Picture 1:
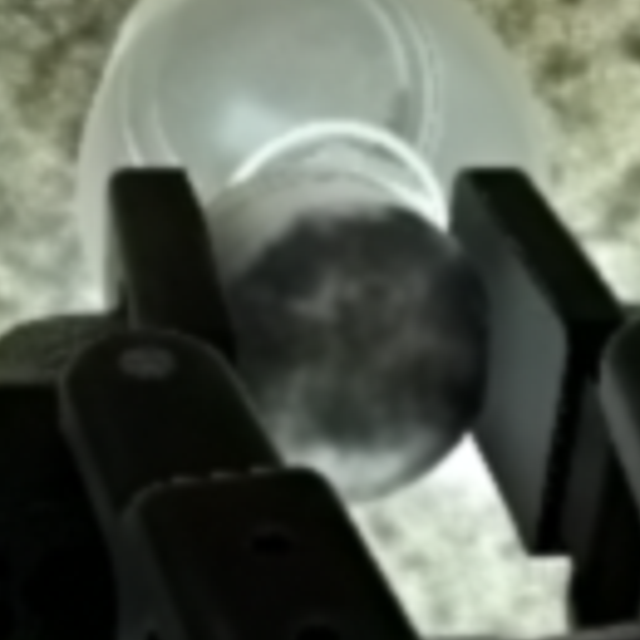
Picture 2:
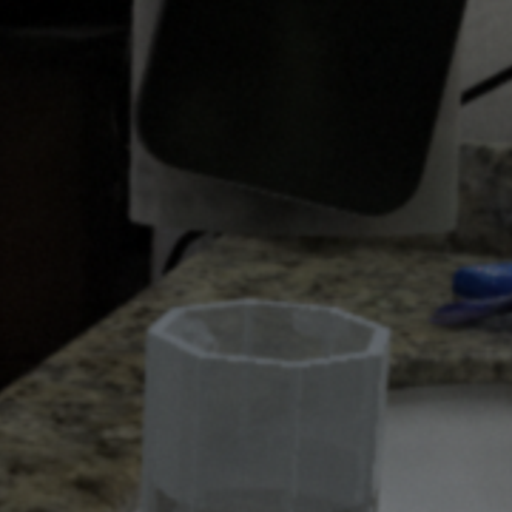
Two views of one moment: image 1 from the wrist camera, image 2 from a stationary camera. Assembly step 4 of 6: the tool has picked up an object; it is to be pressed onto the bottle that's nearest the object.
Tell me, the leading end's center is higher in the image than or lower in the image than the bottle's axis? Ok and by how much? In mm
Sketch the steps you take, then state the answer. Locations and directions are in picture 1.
Leading end at (304, 304), bottle at (349, 276)
Gap along the axis ≈ 11.3 mm
Pushed straight on, it lands at (298, 280)
Its miss has a component of 4.5 px down in the image
Scale that way ≈ 9.27 px/mm
Offset = 4.5 / 9.27 = 0.5 mm
=> lower, 0.5 mm
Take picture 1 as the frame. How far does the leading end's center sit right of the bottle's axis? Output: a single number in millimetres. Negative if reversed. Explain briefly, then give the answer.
Leading end at (304, 304), bottle at (349, 276)
Gap along the axis ≈ 11.3 mm
Pushed straight on, it lands at (298, 280)
Its miss has a component of 50.8 px left
Scale that way ≈ 9.41 px/mm
Offset = 50.8 / 9.41 = 5.4 mm
=> -5.4
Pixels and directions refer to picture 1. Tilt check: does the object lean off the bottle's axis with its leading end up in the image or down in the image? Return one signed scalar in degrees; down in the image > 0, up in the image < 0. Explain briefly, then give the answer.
Leading end at (304, 304)
20 mm back along its center line: (343, 356)
If it were straight, that would be at (317, 354)
The difference has a component of 2.1 px down in the image
At about 10.91 px/mm, that's 2.1 / 10.91 = 0.2 mm
Its rear end leans asin(0.2 / 20) = 1° that way, so its leading end points up in the image
=> -1
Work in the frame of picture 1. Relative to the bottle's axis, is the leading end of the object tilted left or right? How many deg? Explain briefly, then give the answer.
Leading end at (304, 304)
20 mm back along its center line: (343, 356)
If it were straight, that would be at (317, 354)
The difference has a component of 26.2 px right
At about 11.22 px/mm, that's 26.2 / 11.22 = 2.3 mm
Its rear end leans asin(2.3 / 20) = 7° that way, so its leading end points left
=> left, 7 deg
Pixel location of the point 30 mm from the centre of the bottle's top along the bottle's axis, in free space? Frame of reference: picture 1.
(376, 345)
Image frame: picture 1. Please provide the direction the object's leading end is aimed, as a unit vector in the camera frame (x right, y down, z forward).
[0.01, -0.08, 1.00]
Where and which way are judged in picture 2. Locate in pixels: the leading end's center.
(292, 221)
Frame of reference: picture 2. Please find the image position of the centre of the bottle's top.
(271, 328)
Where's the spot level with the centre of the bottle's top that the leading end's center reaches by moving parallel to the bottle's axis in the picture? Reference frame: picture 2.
(287, 345)
